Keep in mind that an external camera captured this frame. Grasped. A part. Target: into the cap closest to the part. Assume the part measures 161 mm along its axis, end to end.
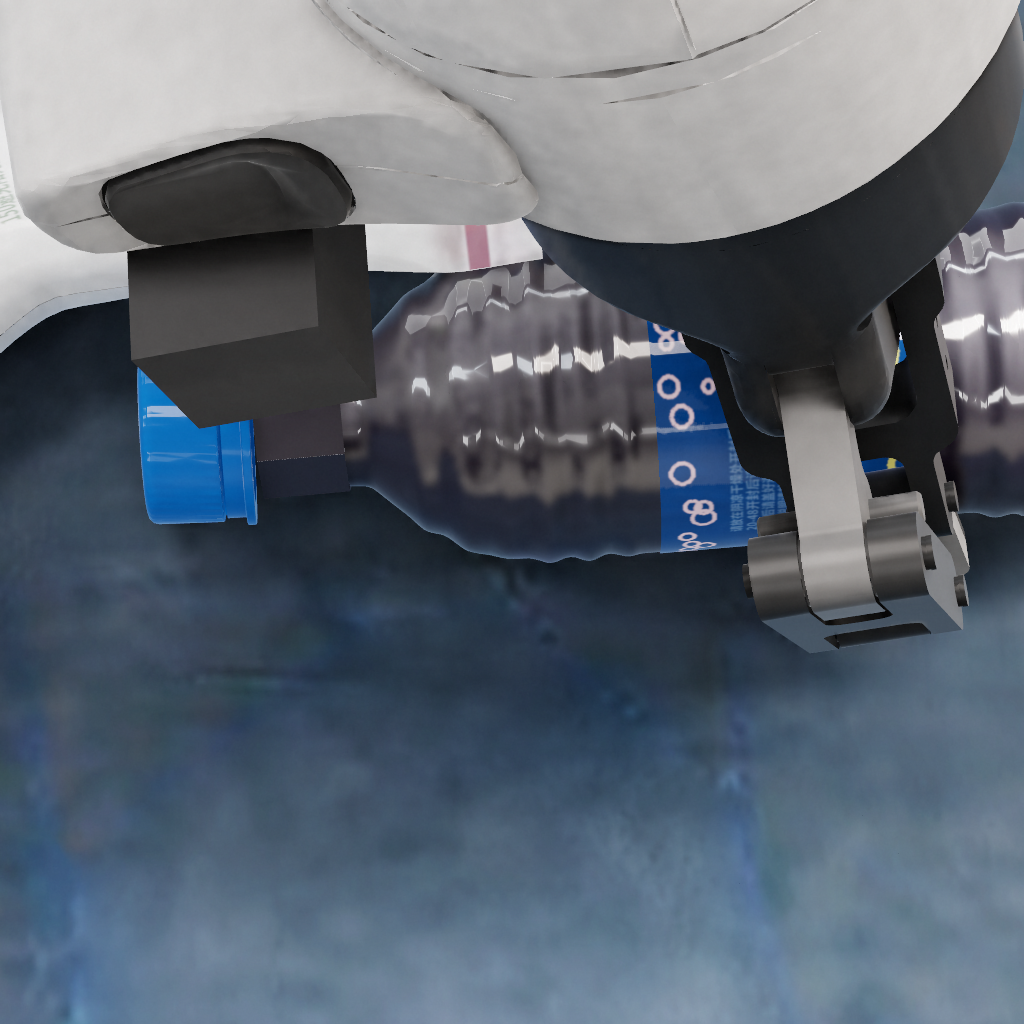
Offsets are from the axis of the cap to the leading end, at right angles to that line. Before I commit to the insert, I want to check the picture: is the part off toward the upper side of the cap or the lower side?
It's off toward the upper side in the picture.
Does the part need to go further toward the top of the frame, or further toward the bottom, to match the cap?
Further toward the bottom
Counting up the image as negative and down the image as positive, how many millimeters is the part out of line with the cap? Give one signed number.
-0.8 mm
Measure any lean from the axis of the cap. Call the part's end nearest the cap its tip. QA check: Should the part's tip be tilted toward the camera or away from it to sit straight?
The tip should be tilted 3° toward the camera.
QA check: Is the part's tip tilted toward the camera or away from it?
The tip is tilted 3° away from the camera.
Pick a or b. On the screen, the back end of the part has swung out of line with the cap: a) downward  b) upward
b
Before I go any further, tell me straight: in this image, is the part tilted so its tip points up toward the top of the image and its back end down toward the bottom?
No
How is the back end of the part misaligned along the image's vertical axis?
Tilted up
